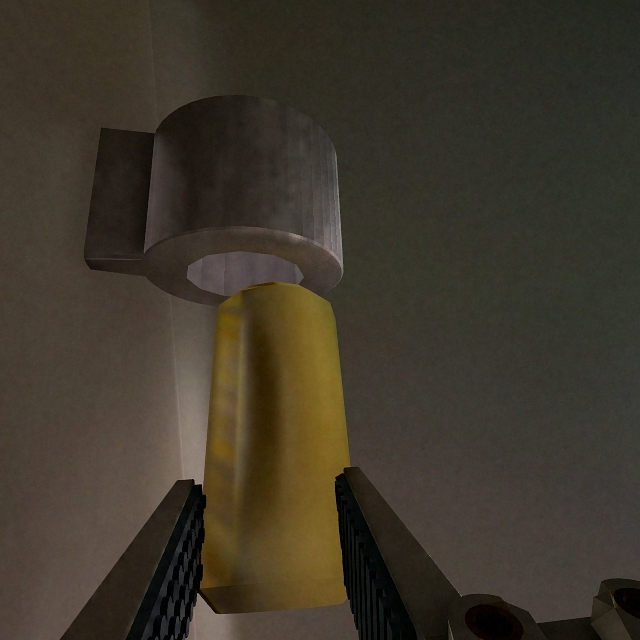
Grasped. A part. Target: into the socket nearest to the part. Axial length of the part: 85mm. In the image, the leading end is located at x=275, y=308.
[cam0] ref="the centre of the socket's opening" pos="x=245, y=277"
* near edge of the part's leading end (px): x=277, y=278
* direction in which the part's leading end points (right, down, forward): [-0.07, -0.84, 0.53]
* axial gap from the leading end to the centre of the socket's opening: 12.4 mm
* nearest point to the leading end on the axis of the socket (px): x=245, y=310
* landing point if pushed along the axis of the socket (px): x=275, y=274
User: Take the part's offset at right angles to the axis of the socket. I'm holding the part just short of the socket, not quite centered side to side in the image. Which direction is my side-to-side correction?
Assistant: Leftward.
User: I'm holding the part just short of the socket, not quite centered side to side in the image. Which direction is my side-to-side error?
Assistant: Rightward.
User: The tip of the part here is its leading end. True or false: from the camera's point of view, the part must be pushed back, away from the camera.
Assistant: True
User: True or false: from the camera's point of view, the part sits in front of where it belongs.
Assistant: True
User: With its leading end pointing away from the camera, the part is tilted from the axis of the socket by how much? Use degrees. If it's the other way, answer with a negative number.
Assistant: 15
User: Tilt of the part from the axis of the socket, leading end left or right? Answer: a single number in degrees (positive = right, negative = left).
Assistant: 0
